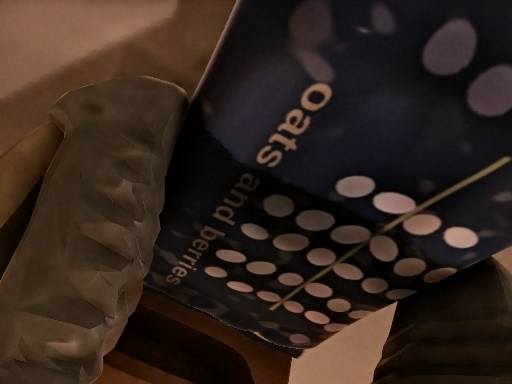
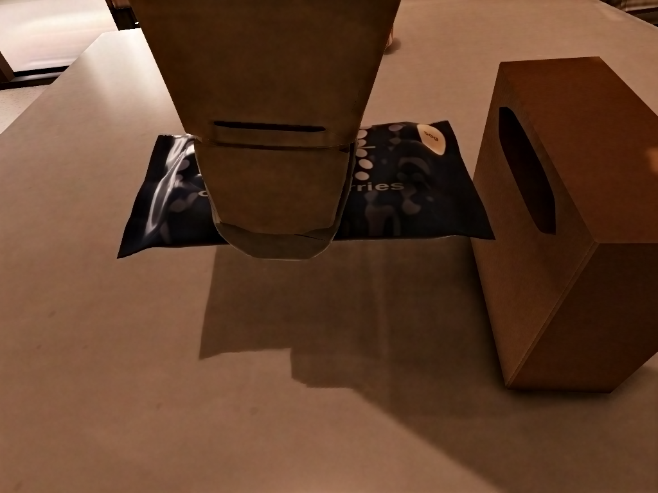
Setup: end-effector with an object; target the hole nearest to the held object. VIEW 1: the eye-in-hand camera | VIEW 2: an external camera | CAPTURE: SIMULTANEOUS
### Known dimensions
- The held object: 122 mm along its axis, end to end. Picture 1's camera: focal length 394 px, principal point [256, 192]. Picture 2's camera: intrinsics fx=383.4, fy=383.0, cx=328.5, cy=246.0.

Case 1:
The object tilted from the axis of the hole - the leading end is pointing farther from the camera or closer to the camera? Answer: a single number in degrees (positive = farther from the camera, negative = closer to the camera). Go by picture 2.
+5
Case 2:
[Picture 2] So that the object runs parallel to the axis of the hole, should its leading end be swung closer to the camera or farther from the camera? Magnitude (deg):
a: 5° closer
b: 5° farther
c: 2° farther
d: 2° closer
a
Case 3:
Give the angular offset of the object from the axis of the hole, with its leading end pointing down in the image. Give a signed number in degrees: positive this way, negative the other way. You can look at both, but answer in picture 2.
-1
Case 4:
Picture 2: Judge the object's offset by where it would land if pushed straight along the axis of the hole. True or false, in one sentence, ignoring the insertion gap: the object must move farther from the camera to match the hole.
False, it must not move farther from the camera.
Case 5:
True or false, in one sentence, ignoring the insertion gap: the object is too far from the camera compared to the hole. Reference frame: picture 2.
True, it is too far from the camera.
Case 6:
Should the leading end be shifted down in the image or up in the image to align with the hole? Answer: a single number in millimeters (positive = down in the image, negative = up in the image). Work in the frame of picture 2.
-2.4
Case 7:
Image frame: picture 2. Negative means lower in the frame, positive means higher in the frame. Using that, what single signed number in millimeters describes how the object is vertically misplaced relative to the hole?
-2.4 mm
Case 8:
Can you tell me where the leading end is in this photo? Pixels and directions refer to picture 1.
[203, 316]
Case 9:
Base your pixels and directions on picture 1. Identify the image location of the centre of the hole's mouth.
[166, 343]
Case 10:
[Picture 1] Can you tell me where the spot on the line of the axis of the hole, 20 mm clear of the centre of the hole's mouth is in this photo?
[192, 324]
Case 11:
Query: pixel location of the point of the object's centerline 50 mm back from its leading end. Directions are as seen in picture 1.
[285, 243]
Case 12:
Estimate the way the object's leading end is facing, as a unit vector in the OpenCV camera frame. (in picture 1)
[-0.45, 0.54, 0.71]
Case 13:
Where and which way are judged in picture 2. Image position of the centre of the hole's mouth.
[521, 161]
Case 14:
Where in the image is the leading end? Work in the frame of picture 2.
[469, 170]
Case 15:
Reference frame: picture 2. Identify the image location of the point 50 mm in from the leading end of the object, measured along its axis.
[327, 175]
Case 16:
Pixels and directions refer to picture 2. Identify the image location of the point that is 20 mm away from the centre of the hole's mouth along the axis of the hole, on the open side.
[458, 163]
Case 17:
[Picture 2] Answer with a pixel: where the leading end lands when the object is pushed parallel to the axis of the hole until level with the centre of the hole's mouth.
[514, 168]
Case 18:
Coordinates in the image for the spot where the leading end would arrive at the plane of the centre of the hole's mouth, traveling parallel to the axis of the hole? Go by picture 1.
[184, 331]
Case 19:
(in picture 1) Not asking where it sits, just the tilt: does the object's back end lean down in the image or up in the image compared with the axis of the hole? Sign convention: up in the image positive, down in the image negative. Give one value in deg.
-1
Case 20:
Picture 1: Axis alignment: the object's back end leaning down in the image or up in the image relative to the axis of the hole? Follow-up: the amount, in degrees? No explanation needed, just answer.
down, 1°
